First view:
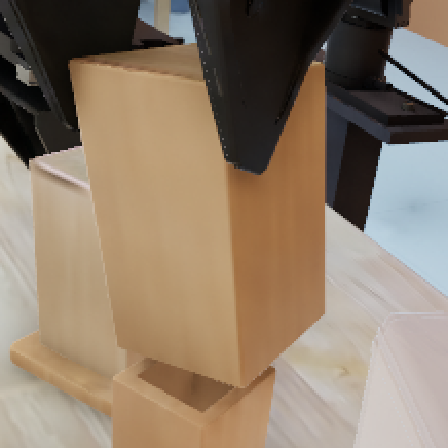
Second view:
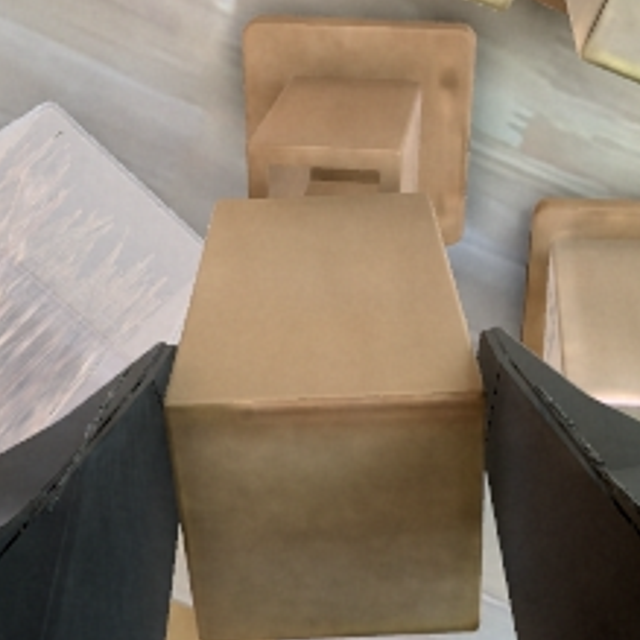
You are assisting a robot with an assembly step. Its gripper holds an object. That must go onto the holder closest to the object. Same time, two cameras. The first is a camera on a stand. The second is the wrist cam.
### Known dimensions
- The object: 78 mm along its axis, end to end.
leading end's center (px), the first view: (228, 328)
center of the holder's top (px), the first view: (198, 372)
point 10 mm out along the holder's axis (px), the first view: (201, 344)
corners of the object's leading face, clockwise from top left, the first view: (114, 347), (216, 281), (327, 312), (243, 390)
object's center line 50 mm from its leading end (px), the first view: (215, 168)
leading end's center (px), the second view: (327, 294)
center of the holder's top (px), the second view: (323, 219)
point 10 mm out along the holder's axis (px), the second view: (315, 239)
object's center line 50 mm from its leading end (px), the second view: (331, 423)
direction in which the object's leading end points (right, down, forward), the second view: [-0.04, -0.47, 0.88]
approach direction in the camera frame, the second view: [0.12, -0.50, 0.86]
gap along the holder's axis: 7.0 mm
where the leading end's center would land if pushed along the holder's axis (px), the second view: (332, 279)
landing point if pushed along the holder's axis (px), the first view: (226, 347)
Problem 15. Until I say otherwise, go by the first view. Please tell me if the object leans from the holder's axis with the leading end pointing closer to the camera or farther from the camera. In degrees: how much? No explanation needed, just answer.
closer, 4°
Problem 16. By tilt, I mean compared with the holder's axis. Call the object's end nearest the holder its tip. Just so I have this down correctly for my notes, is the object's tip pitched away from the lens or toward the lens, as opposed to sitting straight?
Toward
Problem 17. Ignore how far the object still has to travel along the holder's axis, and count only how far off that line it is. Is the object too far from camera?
Yes
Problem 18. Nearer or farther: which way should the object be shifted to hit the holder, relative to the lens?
Nearer
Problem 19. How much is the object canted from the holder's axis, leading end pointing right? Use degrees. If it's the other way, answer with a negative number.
9
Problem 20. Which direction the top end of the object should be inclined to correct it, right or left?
It should be inclined to the right.
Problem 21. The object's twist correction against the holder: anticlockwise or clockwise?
The twist correction is clockwise.
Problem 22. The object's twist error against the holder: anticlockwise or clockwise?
The twist error is anticlockwise.
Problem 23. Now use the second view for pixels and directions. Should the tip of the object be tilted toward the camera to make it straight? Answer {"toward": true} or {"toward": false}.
{"toward": true}
